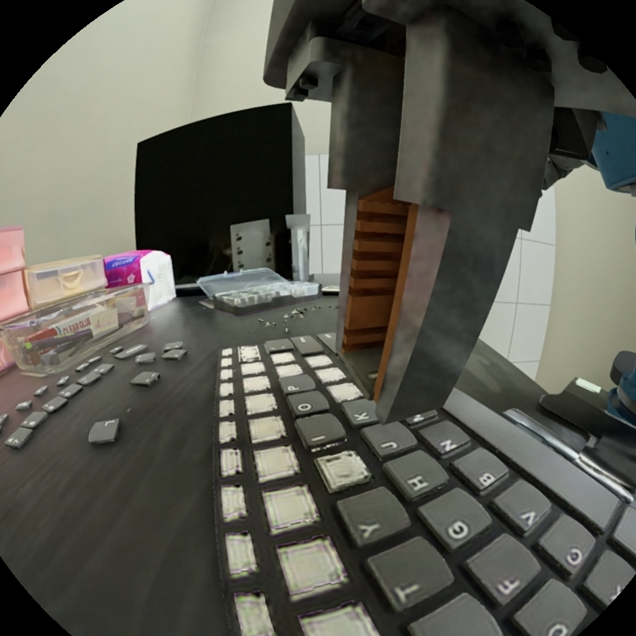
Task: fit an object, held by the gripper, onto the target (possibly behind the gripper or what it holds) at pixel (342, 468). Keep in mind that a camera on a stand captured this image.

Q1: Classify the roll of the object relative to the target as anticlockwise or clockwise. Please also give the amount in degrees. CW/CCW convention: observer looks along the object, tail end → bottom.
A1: clockwise, 1 deg

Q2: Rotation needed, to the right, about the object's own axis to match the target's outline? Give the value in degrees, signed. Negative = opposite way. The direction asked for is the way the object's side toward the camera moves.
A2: 1

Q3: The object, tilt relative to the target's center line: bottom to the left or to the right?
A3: left

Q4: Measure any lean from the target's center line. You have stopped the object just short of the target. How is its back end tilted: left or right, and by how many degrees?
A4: Right, 6°

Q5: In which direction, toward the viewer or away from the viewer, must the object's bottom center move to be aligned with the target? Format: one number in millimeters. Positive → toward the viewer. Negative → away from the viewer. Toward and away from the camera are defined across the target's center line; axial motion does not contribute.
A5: -0.5

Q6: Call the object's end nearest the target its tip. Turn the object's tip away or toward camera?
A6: toward

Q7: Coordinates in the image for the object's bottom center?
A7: (383,371)

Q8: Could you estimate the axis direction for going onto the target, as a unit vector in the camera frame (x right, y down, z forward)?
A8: [0.03, 0.95, 0.31]

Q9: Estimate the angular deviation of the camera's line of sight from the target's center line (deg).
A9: 44 deg

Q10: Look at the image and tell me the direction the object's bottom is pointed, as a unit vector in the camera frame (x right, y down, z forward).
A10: [-0.05, 0.84, 0.54]

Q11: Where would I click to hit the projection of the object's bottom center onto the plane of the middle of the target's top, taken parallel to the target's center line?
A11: (374,471)
